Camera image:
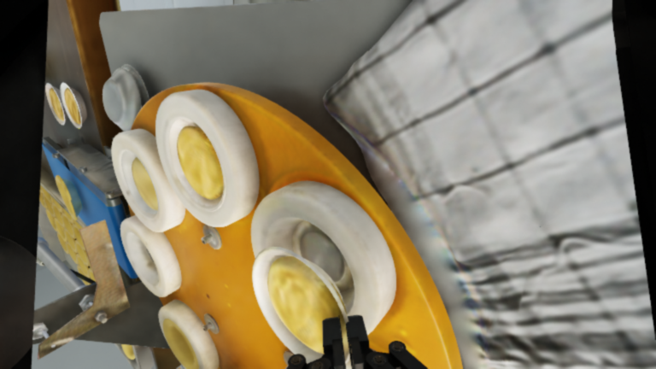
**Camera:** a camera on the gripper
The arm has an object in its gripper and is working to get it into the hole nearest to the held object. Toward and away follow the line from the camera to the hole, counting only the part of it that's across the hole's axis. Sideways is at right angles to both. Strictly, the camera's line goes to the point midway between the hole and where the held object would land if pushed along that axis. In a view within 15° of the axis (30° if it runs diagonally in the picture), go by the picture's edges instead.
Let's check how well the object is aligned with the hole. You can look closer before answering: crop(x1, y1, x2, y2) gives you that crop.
crop(210, 119, 460, 369)
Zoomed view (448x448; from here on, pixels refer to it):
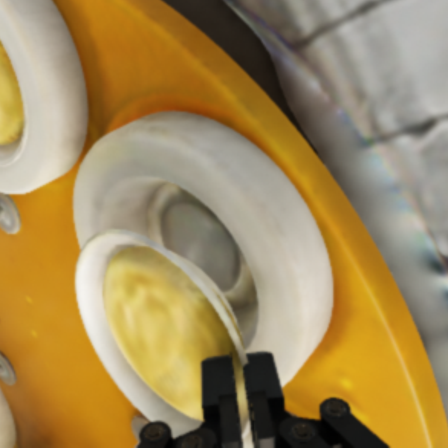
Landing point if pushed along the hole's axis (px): (202, 300)
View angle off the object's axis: 57°
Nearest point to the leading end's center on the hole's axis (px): (155, 284)

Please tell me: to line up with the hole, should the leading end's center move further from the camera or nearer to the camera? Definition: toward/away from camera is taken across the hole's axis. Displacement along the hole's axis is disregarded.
Further
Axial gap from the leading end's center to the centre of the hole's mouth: 9.1 mm
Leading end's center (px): (185, 315)

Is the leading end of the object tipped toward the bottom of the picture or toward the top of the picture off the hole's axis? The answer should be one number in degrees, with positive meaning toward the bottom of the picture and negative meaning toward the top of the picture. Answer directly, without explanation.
1

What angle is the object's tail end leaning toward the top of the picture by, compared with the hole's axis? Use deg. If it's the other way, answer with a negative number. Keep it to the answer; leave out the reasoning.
1

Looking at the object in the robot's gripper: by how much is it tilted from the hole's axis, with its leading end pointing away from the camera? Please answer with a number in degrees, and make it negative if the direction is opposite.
-1
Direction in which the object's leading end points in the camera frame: [0.63, -0.31, 0.71]
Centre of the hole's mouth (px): (173, 271)
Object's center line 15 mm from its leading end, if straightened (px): (153, 343)
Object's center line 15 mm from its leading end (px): (152, 342)
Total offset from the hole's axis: 14.2 mm
